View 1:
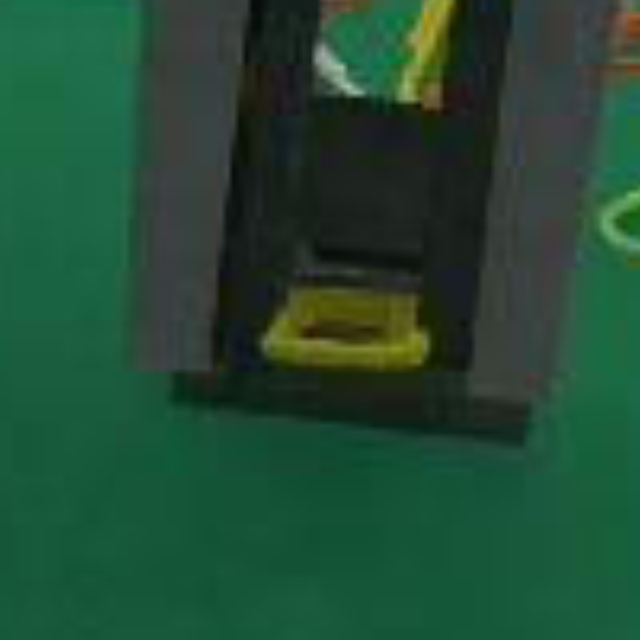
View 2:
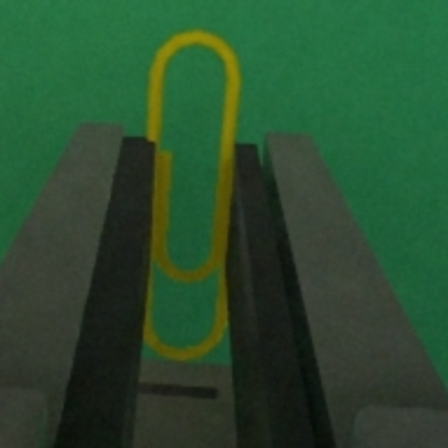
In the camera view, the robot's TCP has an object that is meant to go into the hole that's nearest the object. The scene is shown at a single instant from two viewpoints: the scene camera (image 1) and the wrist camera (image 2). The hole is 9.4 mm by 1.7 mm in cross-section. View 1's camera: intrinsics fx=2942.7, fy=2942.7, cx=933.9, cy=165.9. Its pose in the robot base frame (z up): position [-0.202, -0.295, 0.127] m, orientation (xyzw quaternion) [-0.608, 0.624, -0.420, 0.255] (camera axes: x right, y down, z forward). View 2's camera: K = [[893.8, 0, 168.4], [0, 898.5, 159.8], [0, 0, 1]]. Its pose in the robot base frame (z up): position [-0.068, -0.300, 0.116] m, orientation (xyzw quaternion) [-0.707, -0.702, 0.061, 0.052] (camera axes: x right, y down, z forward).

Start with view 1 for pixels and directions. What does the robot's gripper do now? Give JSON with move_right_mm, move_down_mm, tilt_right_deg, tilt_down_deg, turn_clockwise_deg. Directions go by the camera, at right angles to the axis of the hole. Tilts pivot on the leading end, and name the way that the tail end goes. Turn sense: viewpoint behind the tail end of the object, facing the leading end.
{"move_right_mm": 0.8, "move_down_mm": -1.9, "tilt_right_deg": 0, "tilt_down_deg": -1, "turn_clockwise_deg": 3}
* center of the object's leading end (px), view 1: (364, 300)
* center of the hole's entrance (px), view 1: (379, 265)
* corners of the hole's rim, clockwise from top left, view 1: (299, 240), (461, 260), (458, 290), (295, 270)
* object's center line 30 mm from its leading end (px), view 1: (332, 349)
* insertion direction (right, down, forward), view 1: [-0.15, -0.01, 0.99]
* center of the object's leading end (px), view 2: (179, 360)
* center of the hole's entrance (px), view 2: (172, 390)
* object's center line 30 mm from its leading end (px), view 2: (201, 62)
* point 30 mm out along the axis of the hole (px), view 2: (193, 94)
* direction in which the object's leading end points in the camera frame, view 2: [-0.06, 0.93, 0.37]
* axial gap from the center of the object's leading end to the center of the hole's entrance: 2 mm
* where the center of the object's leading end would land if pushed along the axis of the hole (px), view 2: (178, 378)
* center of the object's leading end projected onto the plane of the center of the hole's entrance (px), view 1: (365, 298)
